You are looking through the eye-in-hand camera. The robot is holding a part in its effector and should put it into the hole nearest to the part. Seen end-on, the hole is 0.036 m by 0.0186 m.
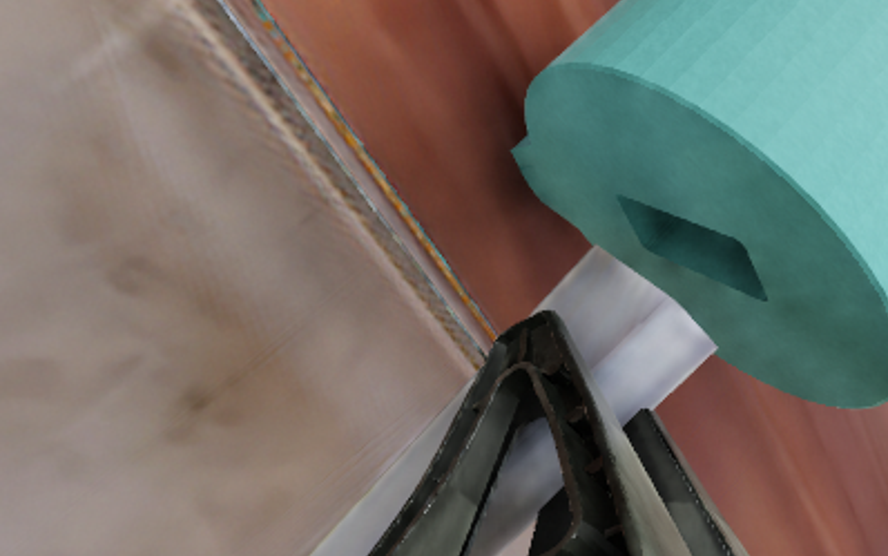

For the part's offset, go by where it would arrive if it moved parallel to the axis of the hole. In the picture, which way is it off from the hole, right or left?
right
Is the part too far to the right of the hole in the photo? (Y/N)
Y
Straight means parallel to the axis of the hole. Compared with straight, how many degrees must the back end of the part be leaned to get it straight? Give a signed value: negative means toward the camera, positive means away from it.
-13°
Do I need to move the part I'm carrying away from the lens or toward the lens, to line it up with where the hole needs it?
I need to move it toward the lens.
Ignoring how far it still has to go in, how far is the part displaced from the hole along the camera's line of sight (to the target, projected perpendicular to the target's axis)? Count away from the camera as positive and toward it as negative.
+3 mm
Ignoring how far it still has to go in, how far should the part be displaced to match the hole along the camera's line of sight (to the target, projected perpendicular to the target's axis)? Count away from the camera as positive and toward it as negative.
-3 mm
